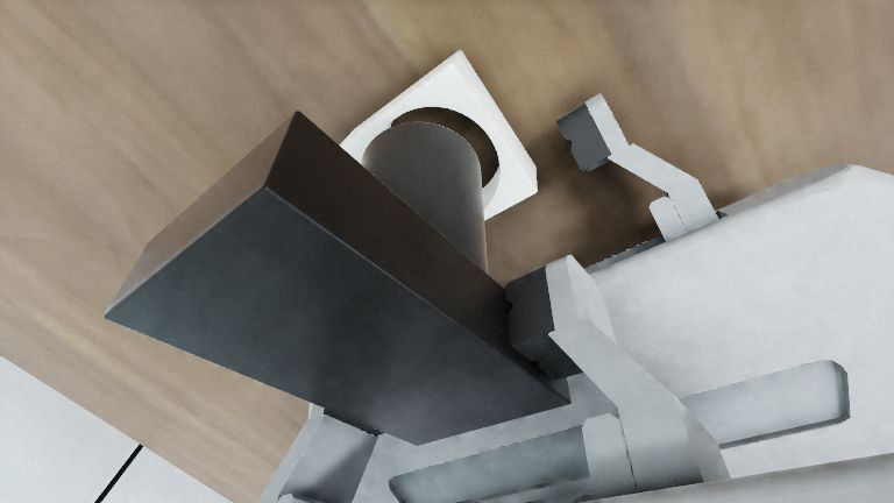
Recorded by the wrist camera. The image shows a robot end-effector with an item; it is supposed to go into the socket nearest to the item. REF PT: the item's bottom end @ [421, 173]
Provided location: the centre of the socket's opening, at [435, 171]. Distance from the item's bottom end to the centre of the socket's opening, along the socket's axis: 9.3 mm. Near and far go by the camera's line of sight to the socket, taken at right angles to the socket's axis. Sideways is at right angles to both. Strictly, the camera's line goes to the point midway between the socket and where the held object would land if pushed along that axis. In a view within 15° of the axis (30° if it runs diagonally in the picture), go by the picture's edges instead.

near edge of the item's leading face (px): [443, 125]
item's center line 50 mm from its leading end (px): [411, 312]
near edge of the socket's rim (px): [460, 113]
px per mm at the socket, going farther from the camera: 2.8
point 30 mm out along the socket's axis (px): [417, 217]
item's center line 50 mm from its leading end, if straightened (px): [376, 273]
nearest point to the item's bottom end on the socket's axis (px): [430, 183]
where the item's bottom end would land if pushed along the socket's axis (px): [426, 161]
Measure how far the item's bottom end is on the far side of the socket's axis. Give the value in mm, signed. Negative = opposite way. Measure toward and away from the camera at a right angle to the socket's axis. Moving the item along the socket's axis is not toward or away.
-2
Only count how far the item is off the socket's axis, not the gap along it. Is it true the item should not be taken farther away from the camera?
No
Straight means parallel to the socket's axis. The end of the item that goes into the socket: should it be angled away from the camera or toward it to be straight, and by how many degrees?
Away from the camera, 10°
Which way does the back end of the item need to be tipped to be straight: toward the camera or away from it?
The back end needs to be tipped toward the camera.
